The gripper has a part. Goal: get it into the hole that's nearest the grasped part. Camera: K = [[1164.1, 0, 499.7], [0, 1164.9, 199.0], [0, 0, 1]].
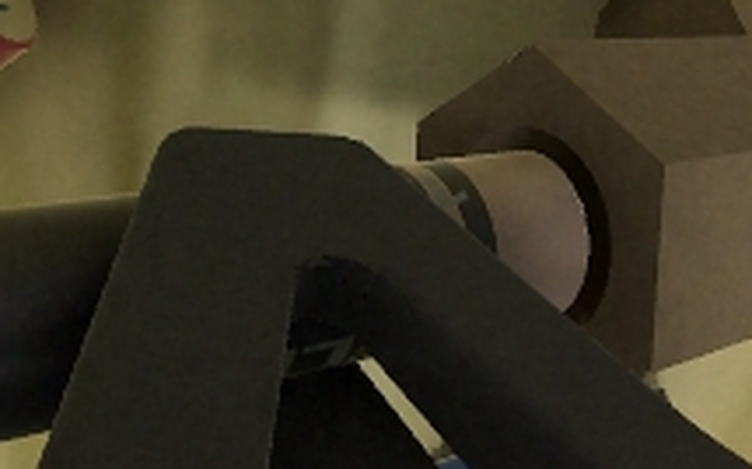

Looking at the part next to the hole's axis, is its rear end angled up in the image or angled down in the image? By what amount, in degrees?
1° up
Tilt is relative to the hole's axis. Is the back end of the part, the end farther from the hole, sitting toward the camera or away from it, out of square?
Away from it
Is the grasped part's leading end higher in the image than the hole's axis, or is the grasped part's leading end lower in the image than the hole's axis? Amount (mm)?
0.0 mm
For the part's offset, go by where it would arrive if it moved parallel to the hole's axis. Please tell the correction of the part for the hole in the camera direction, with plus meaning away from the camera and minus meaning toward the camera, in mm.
+3.9 mm
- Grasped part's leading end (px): [546, 232]
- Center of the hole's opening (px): [524, 236]
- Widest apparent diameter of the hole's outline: 223 px
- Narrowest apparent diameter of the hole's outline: 160 px
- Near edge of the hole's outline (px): [609, 220]
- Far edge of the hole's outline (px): [451, 250]
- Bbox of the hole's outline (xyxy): [448, 125, 611, 346]
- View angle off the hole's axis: 44°
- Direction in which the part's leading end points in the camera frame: [0.79, -0.11, 0.61]
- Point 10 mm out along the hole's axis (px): [442, 252]
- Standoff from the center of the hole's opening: 1.3 mm
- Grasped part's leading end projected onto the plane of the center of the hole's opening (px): [556, 230]
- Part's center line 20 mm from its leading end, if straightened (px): [364, 267]
